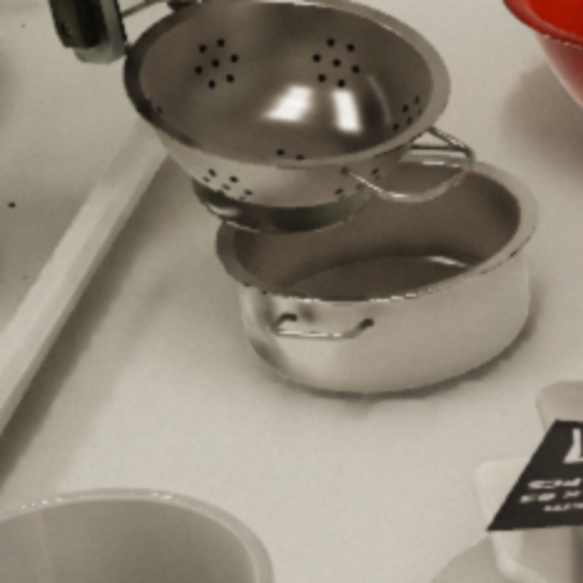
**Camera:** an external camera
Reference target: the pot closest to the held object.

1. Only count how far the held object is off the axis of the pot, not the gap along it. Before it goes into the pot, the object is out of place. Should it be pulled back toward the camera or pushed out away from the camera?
Pulled back

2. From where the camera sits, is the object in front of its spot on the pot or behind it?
behind

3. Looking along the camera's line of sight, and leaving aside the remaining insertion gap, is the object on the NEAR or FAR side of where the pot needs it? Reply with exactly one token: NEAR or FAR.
FAR

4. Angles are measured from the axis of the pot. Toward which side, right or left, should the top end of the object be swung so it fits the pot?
left

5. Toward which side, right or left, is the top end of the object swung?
right

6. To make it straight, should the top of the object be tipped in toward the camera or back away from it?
It should be tipped 9.8 degrees back away from the camera.

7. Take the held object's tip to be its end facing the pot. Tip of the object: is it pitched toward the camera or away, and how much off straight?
Away, 9.8°

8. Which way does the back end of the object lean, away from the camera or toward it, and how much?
Toward the camera, 9.8 degrees.

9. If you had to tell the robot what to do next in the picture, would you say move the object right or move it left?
I'd say move it right.

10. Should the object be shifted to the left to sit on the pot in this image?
No

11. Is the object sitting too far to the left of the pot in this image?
Yes
